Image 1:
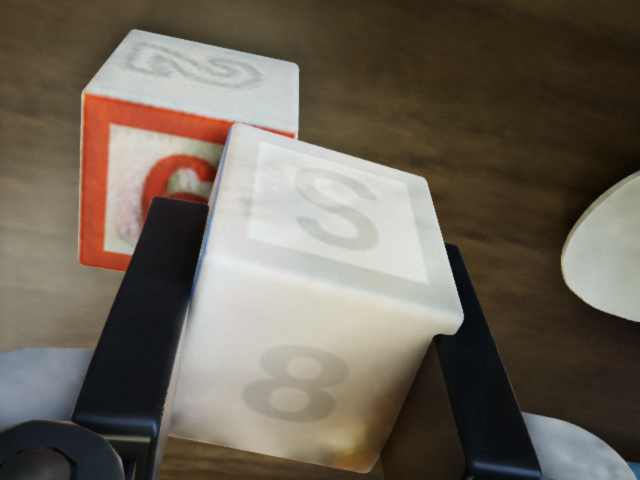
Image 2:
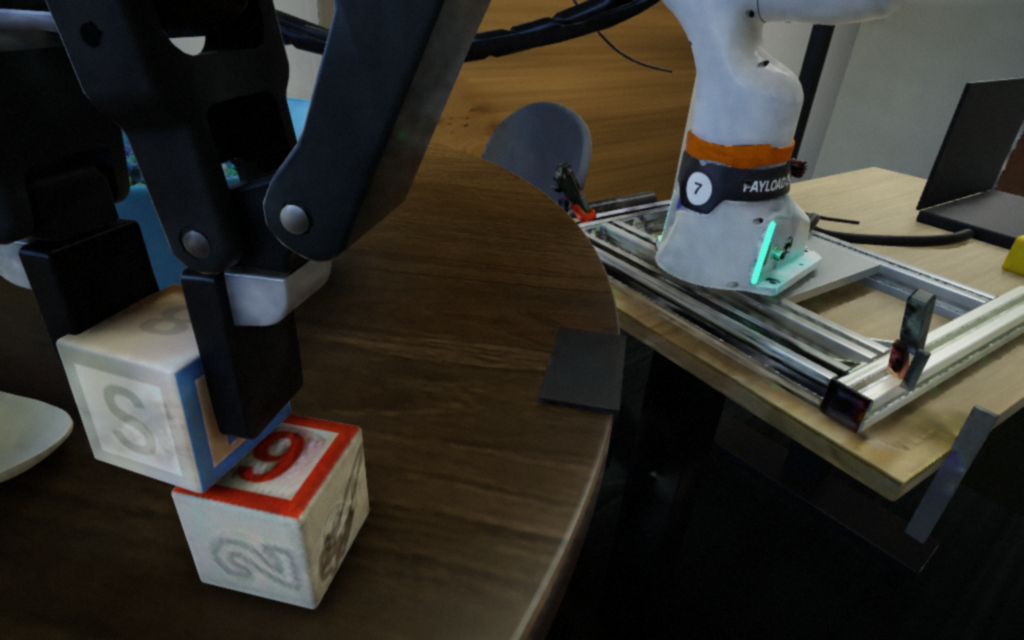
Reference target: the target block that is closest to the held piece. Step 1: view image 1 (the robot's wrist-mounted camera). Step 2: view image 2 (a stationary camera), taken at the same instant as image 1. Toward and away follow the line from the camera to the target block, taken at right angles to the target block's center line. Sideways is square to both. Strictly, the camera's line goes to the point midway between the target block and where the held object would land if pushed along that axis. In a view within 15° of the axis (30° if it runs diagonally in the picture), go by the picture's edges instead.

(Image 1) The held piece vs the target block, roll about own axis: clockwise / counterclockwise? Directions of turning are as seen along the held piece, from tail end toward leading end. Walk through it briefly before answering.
Across its leading end, its midline runs from (207, 204) to (389, 254)
Matched to the target block, that would run from (205, 213) to (393, 246)
So it's rolled about 6° clockwise
Answer: Clockwise

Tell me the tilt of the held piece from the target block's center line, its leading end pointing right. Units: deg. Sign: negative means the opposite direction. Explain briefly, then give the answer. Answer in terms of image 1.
Leading end at (301, 230)
20 mm back along its center line: (301, 320)
If it were straight, that would be at (303, 317)
The difference has a component of 1.3 px left
At about 8.01 px/mm, that's 1.3 / 8.01 = 0.2 mm
Its tail end leans asin(0.2 / 20) = 1° that way, so its leading end points right
Answer: 1

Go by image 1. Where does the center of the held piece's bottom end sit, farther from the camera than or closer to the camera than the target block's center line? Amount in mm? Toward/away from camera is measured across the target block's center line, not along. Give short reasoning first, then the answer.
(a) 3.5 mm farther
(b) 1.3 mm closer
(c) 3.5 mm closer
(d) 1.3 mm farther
Image 1: leading end at (301, 230), target block at (181, 203)
Image 2: leading end at (199, 436), target block at (272, 455)
Let g be the gap along the axis, d the offset away from image 1's camera, and s the offset to the right in image 1
s ≈ 18.0 mm
In image 1 it looks -1.0 mm out along the axis: 0.53 g + 0.84 d - 0.15 s = -1.0
In image 2 it looks 8.6 mm out along the axis: 0.76 g + 0.52 d + 0.39 s = 8.6
Solving: g = 1.2 mm, d = 1.3 mm
Answer: d

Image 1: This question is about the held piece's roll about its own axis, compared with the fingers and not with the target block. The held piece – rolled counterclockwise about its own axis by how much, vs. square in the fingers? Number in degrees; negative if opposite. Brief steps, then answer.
Across its leading end, its midline runs from (207, 204) to (389, 254)
Square in the fingers, that would run from (205, 213) to (393, 246)
So it's rolled about 6° clockwise
Answer: -6

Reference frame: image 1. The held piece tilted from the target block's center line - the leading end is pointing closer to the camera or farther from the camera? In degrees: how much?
Closer, 1 deg
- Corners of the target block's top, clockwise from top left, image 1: (79, 88), (300, 130), (263, 297), (74, 268)
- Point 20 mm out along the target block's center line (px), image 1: (157, 286)
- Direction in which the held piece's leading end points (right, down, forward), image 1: [-0.02, -0.57, 0.82]
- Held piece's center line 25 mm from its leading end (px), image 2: (175, 341)
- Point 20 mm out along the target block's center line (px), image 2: (257, 383)
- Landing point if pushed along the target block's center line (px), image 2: (201, 441)
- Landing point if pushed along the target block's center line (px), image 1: (301, 224)

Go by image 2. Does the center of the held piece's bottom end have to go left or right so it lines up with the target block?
Right

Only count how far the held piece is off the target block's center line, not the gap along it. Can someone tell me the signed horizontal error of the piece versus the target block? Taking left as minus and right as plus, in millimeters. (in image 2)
-13.2 mm
